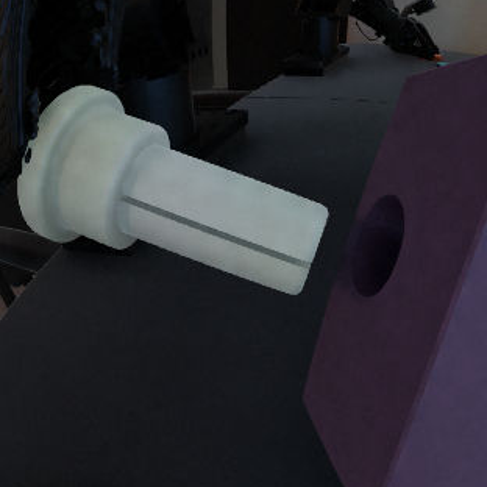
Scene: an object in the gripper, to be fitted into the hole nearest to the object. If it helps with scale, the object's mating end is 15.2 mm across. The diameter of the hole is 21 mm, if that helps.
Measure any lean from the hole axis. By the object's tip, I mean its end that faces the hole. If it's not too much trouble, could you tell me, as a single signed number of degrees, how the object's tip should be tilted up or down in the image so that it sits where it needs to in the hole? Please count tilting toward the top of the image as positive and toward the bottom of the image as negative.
+5°
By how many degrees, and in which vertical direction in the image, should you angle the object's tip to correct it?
5° up
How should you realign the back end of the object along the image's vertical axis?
Tilt it down
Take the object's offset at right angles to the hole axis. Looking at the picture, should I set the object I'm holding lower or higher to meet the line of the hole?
higher
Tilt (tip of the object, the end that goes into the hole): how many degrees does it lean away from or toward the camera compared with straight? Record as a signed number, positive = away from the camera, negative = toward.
-15°
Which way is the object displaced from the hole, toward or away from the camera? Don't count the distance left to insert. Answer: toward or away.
toward
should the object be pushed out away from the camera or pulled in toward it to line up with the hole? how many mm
pushed out away from the camera, 10 mm
